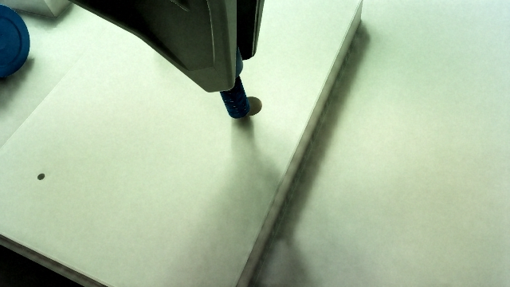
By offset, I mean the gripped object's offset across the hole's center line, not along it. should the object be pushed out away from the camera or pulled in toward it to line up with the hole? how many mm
pushed out away from the camera, 3.5 mm
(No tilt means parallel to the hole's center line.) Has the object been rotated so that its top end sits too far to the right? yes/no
no
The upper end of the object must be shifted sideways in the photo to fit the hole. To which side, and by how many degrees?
Right, 4°
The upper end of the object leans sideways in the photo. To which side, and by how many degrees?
Left, 4°
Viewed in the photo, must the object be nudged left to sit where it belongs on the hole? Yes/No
No
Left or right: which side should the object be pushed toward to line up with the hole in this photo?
right
